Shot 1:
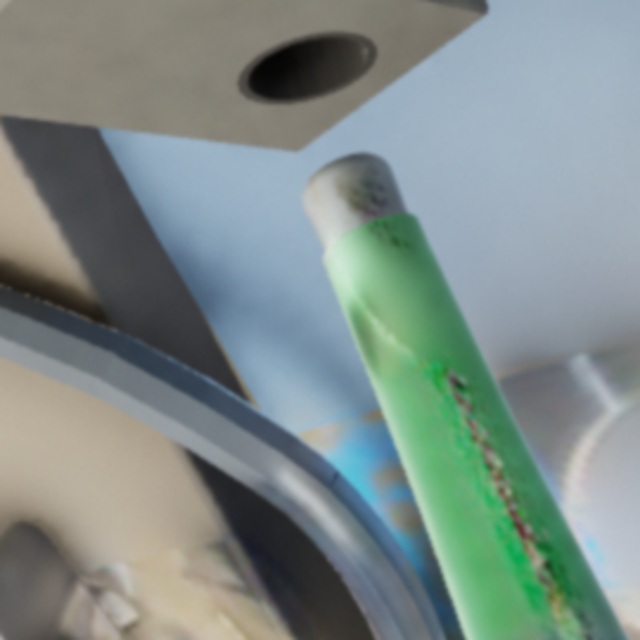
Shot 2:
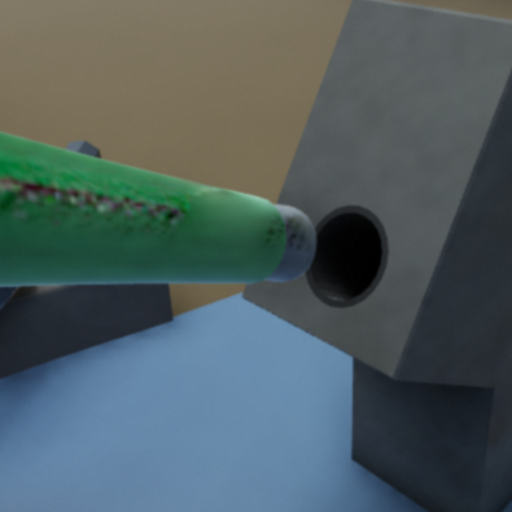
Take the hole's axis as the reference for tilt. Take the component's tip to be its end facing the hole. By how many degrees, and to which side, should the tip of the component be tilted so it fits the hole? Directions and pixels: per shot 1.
8.2° to the right
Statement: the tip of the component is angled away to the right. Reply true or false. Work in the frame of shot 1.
false
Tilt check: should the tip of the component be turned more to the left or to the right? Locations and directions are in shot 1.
right
